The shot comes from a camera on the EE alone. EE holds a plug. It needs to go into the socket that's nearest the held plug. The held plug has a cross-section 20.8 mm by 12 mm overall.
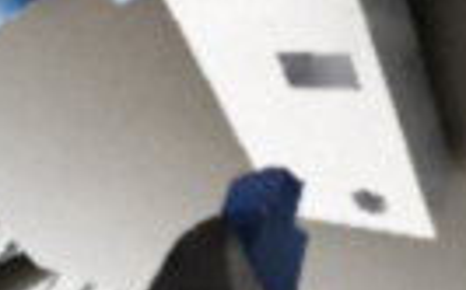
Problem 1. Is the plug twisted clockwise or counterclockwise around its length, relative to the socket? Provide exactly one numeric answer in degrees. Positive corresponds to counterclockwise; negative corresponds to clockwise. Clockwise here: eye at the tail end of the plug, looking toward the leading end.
21
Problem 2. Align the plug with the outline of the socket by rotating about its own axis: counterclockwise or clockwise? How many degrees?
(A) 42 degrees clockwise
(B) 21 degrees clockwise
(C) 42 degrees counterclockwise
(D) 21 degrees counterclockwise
B
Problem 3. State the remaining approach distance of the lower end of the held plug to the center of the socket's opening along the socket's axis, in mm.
35.5 mm
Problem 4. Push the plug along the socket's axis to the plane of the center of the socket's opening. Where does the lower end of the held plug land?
(325, 74)
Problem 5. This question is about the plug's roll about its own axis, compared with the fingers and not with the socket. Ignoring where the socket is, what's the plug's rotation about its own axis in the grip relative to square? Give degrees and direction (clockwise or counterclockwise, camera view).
7° counterclockwise
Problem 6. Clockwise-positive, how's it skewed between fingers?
-7°
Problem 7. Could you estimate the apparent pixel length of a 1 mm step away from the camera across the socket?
2.6
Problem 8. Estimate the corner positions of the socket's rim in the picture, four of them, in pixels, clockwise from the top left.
(274, 52), (348, 50), (362, 90), (290, 89)
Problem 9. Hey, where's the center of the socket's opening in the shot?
(317, 71)
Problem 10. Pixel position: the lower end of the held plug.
(264, 182)
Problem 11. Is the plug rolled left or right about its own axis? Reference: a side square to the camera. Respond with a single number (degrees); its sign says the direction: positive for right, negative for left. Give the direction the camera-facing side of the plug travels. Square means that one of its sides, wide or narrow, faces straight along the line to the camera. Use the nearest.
36
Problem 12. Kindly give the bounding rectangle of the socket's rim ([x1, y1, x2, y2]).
[274, 50, 362, 90]
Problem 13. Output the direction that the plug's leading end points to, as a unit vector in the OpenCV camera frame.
[0.22, -0.65, 0.73]
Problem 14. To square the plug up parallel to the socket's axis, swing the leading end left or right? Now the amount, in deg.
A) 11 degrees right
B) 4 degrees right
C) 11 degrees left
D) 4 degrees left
A
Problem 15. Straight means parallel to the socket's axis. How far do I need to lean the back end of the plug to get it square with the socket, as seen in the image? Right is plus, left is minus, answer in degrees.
-11°
